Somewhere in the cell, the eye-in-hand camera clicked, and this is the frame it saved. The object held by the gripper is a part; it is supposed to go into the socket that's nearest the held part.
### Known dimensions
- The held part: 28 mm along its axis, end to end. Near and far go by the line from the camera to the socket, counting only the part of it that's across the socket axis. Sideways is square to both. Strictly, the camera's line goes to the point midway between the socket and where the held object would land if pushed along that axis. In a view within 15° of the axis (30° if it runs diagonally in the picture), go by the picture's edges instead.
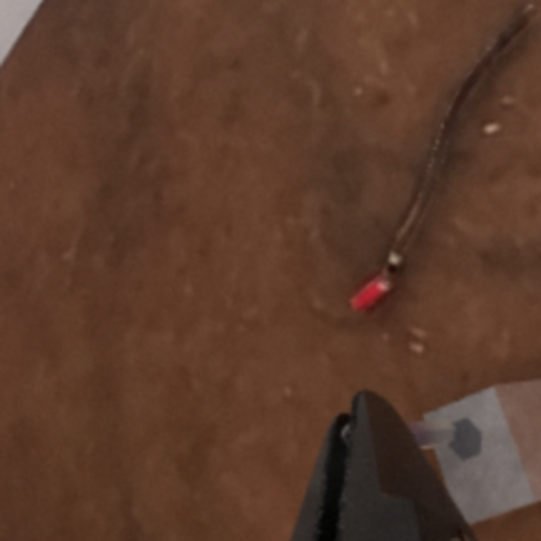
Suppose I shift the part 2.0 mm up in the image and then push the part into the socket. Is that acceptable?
Not yet. That move goes the wrong way. Swing the part's rear end 2° down in the image, pivoting on its leading end. Shift the part 2.0 mm down in the image. Then guide it straight in.
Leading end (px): (444, 432)
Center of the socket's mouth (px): (465, 438)
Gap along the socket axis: 7.6 mm
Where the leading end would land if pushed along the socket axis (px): (462, 427)
